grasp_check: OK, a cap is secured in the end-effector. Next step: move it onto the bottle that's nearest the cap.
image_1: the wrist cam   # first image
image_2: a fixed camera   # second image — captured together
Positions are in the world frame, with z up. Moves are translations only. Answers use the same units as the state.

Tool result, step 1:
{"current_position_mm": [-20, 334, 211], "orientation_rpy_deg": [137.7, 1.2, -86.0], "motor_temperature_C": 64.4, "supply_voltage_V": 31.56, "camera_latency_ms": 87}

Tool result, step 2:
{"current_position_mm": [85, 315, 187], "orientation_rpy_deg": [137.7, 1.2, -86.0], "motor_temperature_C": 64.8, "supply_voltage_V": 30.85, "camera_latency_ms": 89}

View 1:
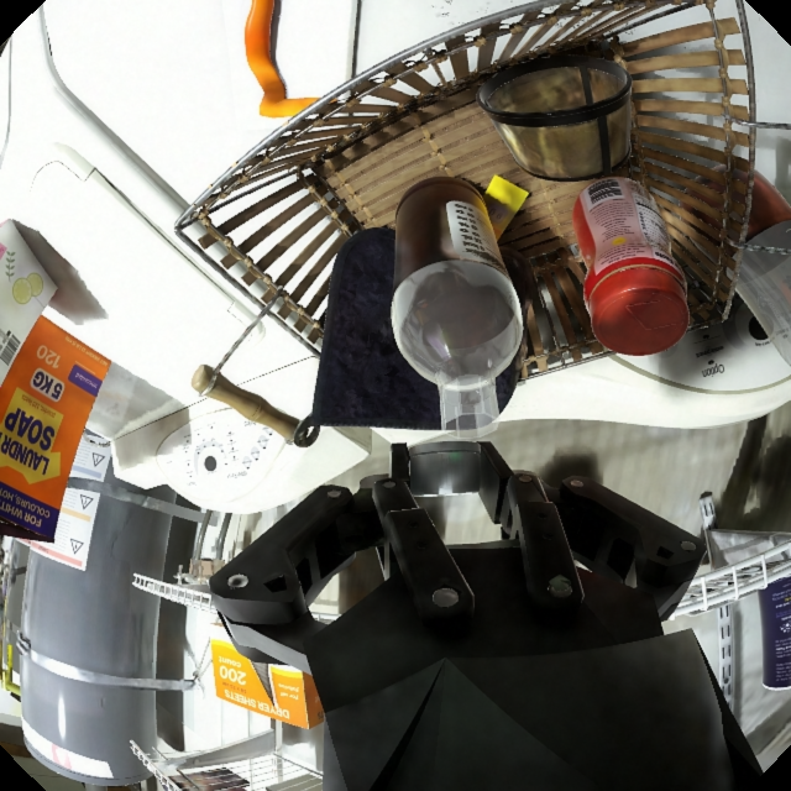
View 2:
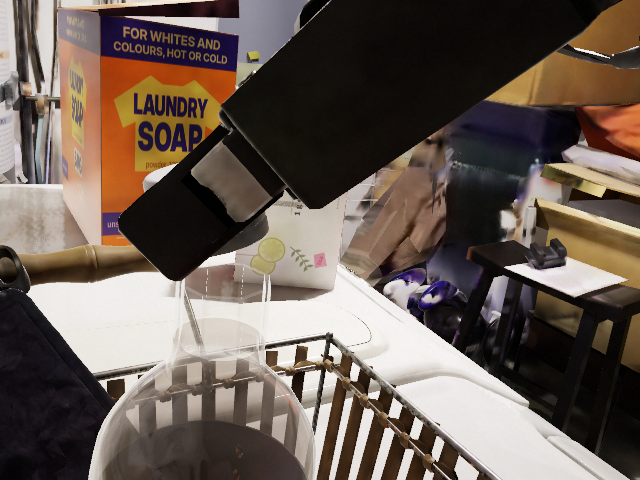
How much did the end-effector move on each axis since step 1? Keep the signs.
[105, -19, -24]
